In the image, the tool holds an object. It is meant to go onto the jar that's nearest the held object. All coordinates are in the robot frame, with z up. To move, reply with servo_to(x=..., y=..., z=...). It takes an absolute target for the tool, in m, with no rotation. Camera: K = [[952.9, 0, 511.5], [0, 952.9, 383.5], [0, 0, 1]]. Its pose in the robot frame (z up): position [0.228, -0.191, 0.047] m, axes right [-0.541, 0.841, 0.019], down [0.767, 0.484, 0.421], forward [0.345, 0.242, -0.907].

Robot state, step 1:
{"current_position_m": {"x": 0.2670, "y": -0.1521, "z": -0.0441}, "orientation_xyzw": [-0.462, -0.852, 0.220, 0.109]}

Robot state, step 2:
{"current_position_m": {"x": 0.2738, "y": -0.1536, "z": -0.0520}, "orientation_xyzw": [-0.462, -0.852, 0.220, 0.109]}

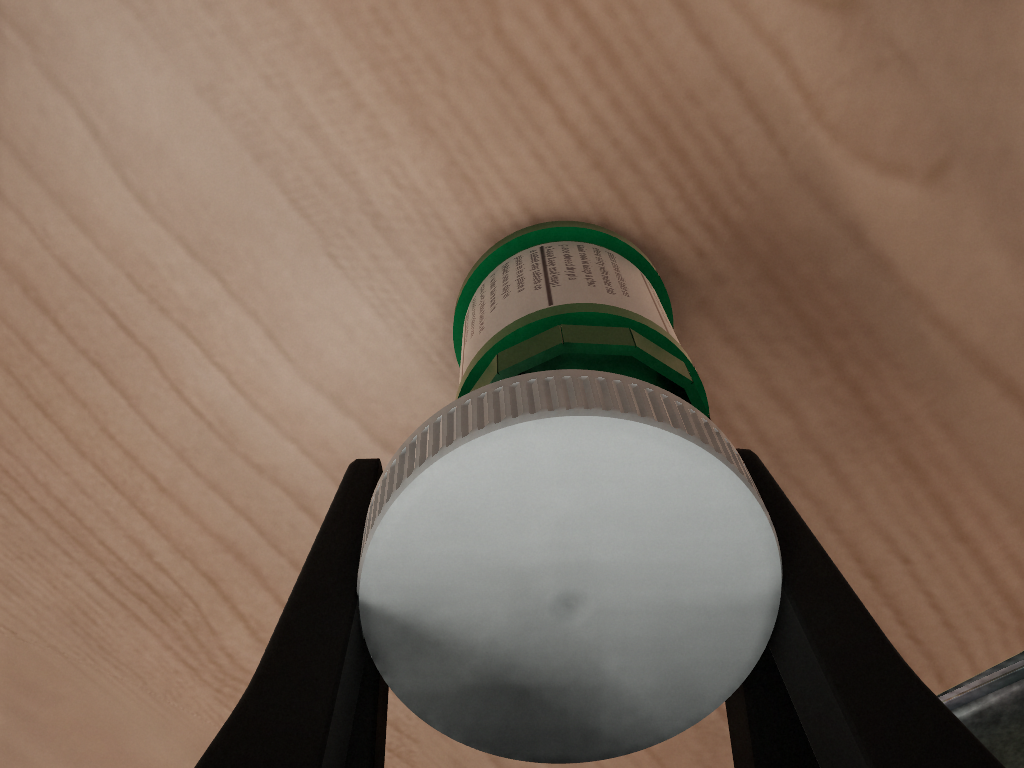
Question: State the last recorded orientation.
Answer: [-0.462, -0.852, 0.220, 0.109]

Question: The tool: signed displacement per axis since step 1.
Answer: {"x": 0.0068, "y": -0.0015, "z": -0.0079}

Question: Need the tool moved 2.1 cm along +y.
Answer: servo_to(x=0.2738, y=-0.1326, z=-0.0520)
